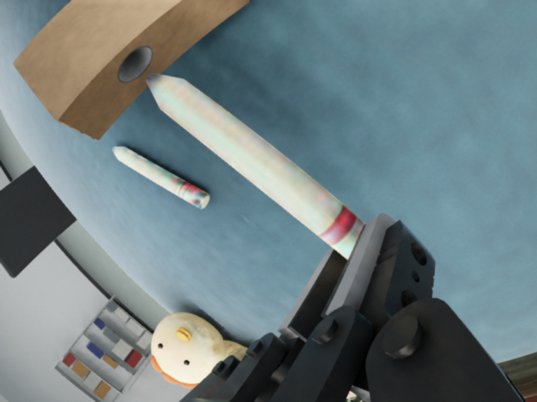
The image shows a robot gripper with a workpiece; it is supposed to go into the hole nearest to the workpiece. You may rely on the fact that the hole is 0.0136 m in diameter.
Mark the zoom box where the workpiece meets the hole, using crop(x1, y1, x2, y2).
crop(90, 0, 270, 180)
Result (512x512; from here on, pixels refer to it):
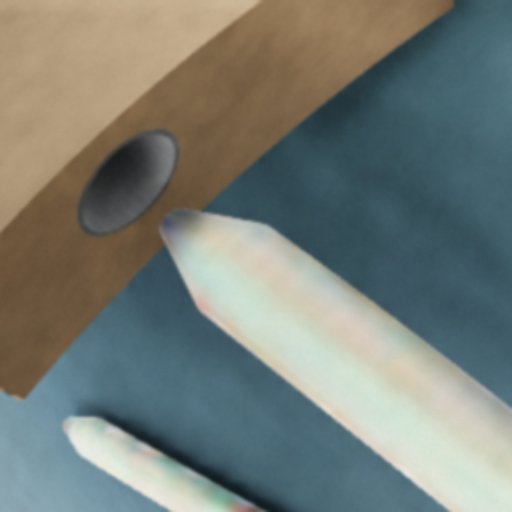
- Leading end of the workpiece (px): (170, 220)
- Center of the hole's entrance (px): (129, 184)
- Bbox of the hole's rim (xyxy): [82, 134, 174, 231]
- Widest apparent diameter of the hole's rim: 120 px
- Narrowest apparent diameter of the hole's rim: 61 px
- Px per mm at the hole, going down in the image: 8.8
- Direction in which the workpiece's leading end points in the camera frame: [-0.78, -0.63, -0.03]
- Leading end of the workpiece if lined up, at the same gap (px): (163, 213)
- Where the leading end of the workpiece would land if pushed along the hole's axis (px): (137, 191)
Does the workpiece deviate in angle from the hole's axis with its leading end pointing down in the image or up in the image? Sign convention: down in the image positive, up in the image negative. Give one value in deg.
3.5
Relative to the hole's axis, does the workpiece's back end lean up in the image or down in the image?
Up
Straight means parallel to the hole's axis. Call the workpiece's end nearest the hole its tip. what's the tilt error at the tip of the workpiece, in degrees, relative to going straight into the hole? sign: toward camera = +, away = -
-4.3°
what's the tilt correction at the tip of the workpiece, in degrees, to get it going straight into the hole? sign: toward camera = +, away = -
+4.3°
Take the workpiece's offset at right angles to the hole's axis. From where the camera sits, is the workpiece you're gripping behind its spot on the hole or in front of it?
Behind
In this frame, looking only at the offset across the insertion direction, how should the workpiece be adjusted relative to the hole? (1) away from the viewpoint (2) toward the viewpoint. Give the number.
2
